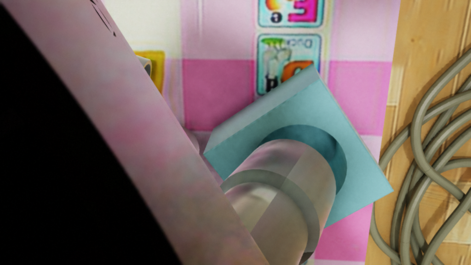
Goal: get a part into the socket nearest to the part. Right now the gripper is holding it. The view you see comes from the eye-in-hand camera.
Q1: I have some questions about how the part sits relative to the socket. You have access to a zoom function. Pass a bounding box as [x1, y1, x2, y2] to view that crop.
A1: [140, 45, 360, 265]
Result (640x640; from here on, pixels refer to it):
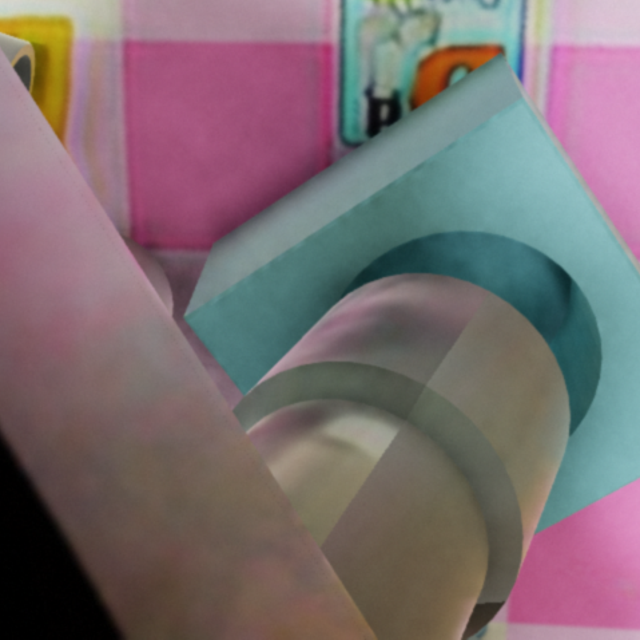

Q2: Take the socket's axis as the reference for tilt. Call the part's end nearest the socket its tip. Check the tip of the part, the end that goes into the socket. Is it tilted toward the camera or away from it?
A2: Away from it

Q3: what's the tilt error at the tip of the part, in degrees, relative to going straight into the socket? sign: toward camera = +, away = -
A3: -3°

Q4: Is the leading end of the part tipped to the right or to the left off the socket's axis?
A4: Right
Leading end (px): [431, 403]
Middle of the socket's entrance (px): [460, 362]
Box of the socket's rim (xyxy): [323, 231, 601, 482]
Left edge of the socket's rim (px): [323, 375]
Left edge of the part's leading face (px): [304, 399]
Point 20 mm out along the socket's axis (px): [468, 416]
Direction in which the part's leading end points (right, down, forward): [0.38, -0.30, 0.88]
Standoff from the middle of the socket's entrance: 14 mm
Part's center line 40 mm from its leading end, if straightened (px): [441, 542]
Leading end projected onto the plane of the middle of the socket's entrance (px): [428, 366]
